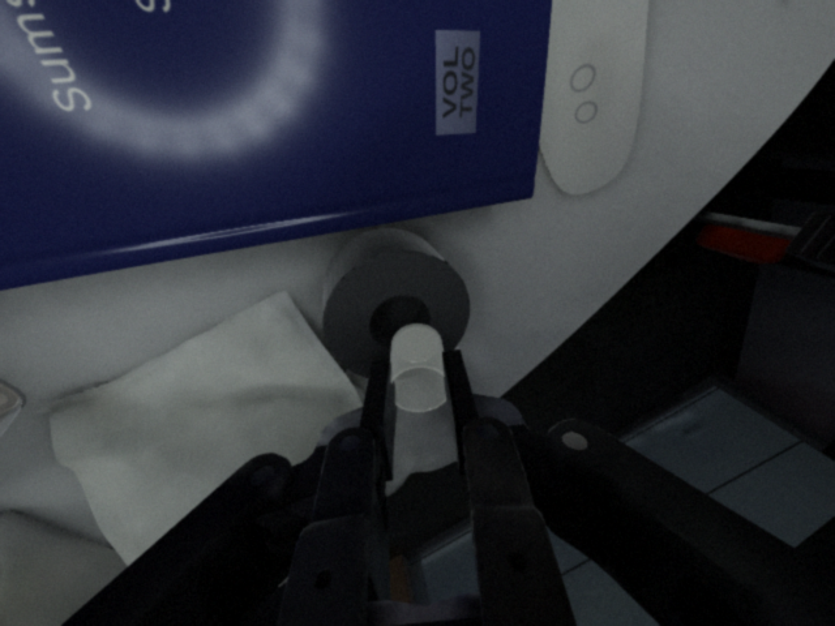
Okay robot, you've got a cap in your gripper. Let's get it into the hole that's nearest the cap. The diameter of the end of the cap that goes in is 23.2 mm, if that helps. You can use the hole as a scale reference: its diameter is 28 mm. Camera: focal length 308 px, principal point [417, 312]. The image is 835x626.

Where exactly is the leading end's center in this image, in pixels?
[416, 343]
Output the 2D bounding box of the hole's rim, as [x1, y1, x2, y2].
[369, 295, 430, 349]
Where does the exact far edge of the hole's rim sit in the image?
[410, 346]
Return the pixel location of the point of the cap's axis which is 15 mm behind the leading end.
[418, 365]
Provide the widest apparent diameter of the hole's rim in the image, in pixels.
63
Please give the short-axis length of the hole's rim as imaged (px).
52
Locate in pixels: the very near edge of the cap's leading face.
[408, 323]
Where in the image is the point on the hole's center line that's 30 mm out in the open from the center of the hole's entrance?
[418, 364]
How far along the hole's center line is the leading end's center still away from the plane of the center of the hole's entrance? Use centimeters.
0.54 cm
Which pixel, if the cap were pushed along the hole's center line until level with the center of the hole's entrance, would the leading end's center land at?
[413, 337]
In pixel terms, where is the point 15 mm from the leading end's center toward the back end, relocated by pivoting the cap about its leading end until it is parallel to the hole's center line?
[425, 364]
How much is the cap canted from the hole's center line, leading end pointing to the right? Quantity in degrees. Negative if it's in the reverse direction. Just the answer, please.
+12.2
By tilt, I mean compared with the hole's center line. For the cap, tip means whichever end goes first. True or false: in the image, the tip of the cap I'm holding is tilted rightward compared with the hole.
True
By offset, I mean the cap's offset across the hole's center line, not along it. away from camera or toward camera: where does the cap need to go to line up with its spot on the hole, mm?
toward camera, 9.8 mm
